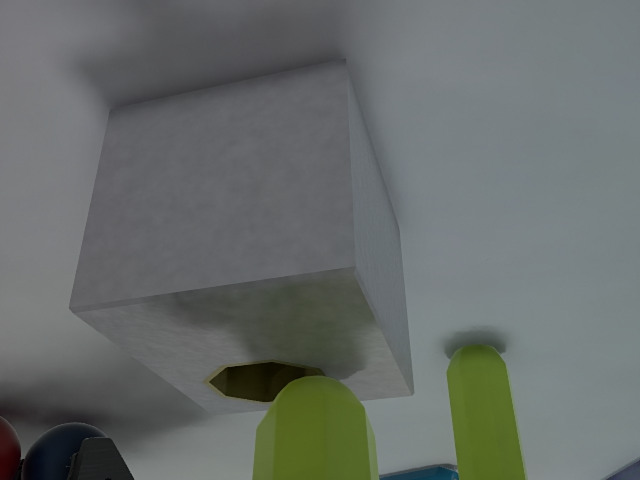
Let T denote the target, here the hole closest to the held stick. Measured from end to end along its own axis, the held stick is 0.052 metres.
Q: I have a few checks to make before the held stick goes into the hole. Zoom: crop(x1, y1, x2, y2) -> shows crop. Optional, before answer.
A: crop(120, 100, 500, 480)
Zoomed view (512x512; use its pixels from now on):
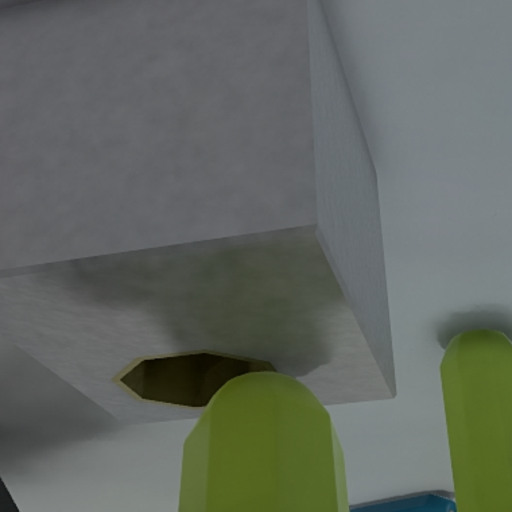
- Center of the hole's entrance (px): (199, 382)
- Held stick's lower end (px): (263, 403)
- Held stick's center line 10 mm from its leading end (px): (264, 468)
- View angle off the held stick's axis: 49.7°
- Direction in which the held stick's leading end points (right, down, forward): [-0.01, -0.59, 0.81]
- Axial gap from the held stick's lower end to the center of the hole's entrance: 4.2 mm
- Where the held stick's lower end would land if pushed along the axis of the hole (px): (263, 372)
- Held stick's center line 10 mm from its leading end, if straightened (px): (264, 482)

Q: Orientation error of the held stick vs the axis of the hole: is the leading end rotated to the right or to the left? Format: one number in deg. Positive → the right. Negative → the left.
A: 0.9

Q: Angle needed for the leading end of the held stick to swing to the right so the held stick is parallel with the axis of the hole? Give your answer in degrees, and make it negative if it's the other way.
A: -0.9

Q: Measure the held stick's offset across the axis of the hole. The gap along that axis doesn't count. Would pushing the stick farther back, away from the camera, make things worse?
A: No

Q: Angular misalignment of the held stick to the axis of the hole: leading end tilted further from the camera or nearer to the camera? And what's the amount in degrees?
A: 22.1° further

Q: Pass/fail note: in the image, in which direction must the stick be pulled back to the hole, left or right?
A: Left

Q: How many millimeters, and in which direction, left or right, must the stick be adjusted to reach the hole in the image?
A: 8.6 mm, left
